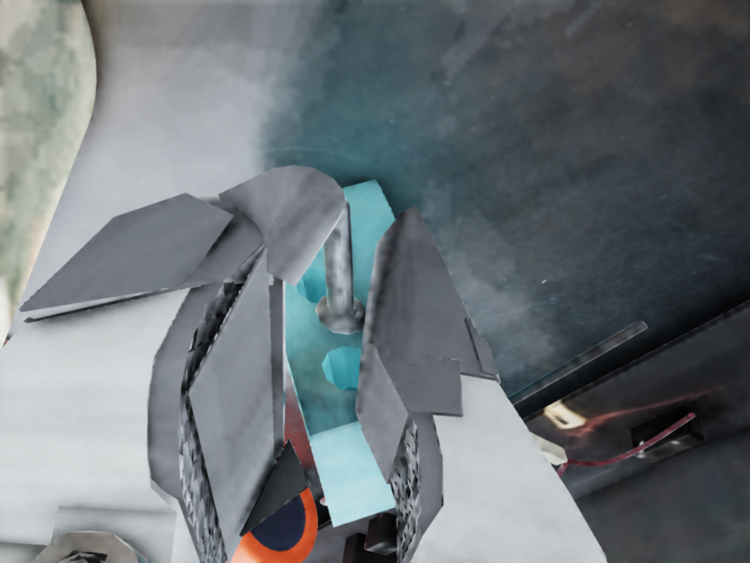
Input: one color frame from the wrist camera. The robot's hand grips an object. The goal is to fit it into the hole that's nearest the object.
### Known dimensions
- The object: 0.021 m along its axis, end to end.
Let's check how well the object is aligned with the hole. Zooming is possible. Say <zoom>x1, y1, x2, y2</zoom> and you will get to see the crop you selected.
<zoom>230, 190, 490, 450</zoom>
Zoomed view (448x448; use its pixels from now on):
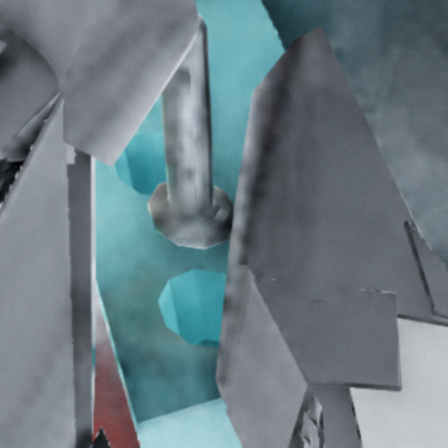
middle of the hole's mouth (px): (206, 307)
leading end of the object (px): (192, 219)
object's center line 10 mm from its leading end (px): (187, 131)
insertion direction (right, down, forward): [0.07, 0.64, 0.76]
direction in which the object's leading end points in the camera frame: [0.01, 0.75, 0.66]
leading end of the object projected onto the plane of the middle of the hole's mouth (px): (207, 307)
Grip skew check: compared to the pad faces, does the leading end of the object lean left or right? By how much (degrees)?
6 degrees right
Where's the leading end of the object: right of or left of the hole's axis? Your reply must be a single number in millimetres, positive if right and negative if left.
0.0
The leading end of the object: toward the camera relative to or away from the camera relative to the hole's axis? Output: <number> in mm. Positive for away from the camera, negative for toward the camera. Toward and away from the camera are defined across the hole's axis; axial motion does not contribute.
-0.1
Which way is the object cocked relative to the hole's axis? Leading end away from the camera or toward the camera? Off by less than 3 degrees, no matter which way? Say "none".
toward
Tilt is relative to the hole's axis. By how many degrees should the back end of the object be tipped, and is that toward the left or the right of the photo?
4°, toward the left.
